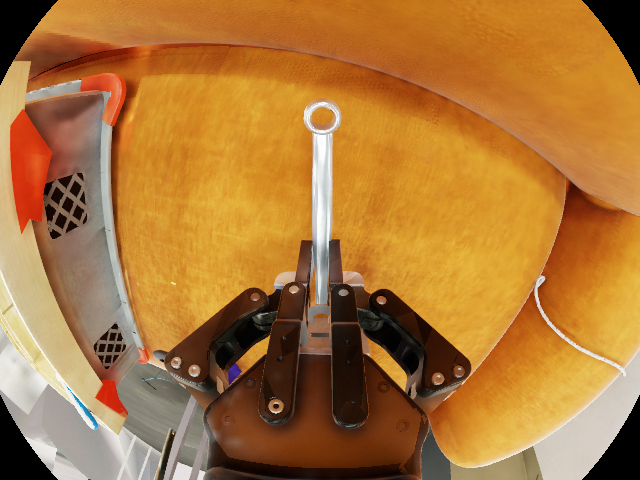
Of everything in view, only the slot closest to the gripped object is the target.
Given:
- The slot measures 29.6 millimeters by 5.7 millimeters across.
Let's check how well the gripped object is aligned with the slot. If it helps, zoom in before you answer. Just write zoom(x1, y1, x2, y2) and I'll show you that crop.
zoom(190, 190, 380, 380)
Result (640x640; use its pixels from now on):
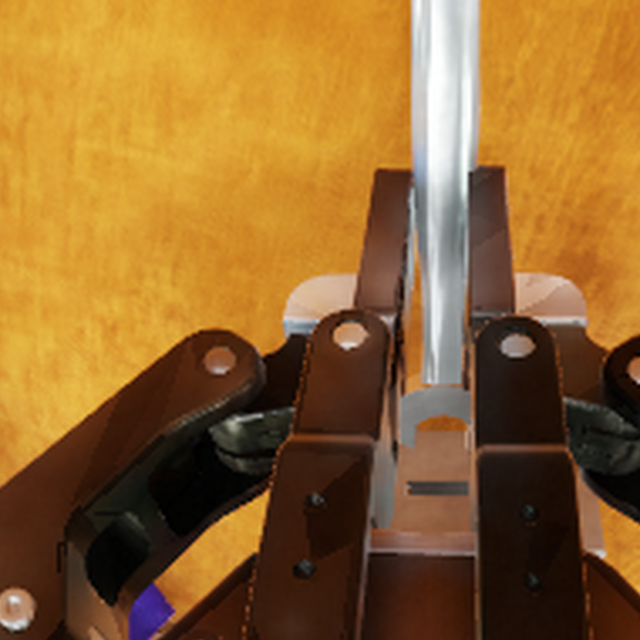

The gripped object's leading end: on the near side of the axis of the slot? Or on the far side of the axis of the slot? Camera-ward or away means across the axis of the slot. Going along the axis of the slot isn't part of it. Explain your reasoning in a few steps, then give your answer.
Leading end at (443, 444), slot at (457, 488)
Gap along the axis ≈ 29.2 mm
Pushed straight in, it lands at (445, 514)
Its miss has a component of 25.3 px to the near side
Scale that way ≈ 2.71 px/mm
Offset = 25.3 / 2.71 = 9.3 mm
Final answer: near side

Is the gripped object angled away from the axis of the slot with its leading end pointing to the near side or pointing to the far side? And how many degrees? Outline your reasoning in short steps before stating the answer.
Leading end at (443, 444)
50 mm back along its center line: (444, 309)
If it were straight, that would be at (439, 287)
The difference has a component of 20.3 px to the near side
At about 2.83 px/mm, that's 20.3 / 2.83 = 7.2 mm
Its rear end leans asin(7.2 / 50) = 8° that way, so its leading end points to the far side
Final answer: far side, 8 deg

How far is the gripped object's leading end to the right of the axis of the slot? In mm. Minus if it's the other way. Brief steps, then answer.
Leading end at (443, 444), slot at (457, 488)
Gap along the axis ≈ 29.2 mm
Pushed straight in, it lands at (445, 514)
Its miss has a component of 13.1 px left
Scale that way ≈ 3.57 px/mm
Offset = 13.1 / 3.57 = 3.7 mm
Final answer: -3.7

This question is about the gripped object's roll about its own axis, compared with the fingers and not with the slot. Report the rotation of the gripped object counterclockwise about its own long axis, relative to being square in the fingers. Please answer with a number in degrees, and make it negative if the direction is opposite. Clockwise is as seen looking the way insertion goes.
3
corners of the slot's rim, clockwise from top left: (406, 480), (509, 481), (510, 496), (405, 495)
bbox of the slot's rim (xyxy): [405, 480, 510, 496]
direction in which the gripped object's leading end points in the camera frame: [0.00, 0.81, 0.59]
